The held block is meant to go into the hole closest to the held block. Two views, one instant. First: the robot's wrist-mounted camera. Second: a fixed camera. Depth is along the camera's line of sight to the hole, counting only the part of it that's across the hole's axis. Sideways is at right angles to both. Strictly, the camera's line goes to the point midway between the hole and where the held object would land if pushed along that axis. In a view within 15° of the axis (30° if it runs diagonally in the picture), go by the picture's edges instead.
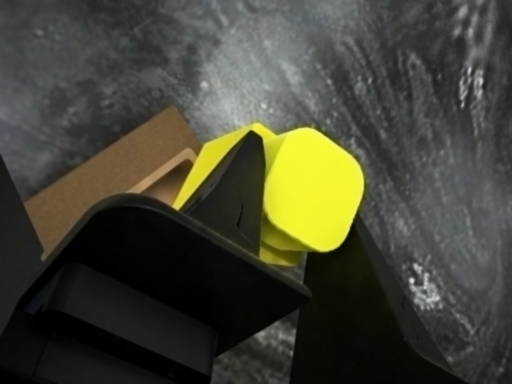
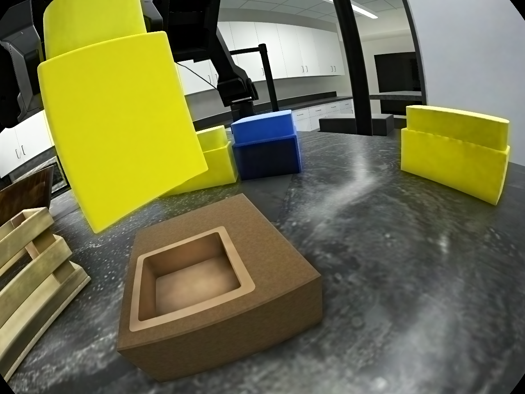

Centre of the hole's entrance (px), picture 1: (181, 216)
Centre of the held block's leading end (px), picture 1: (222, 201)
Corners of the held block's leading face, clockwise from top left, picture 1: (205, 141), (273, 185), (239, 261), (165, 220)
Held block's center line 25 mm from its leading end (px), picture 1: (256, 197)
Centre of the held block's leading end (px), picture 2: (140, 192)
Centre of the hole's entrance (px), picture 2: (182, 270)
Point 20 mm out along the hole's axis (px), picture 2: (159, 225)
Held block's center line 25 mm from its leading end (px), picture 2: (108, 109)
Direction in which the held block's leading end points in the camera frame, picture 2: [0.26, 0.88, 0.40]
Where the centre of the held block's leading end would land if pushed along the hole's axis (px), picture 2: (182, 278)
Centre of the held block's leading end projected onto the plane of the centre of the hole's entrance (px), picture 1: (189, 211)

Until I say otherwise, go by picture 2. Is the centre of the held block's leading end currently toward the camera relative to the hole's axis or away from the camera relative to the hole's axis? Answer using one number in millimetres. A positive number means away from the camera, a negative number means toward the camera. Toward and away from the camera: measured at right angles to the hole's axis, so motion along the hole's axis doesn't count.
-3.7

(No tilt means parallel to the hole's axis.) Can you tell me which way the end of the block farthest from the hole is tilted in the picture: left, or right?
Left

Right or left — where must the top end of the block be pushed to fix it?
It must be pushed to the right.

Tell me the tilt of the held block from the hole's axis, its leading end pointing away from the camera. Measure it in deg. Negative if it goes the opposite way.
-3

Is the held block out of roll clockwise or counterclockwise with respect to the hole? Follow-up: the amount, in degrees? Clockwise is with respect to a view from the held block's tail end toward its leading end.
Counterclockwise, 25°

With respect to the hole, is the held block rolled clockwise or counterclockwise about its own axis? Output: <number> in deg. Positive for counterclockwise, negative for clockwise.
25

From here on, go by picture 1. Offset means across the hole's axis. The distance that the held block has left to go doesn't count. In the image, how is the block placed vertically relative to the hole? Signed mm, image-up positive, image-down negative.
+1.1 mm
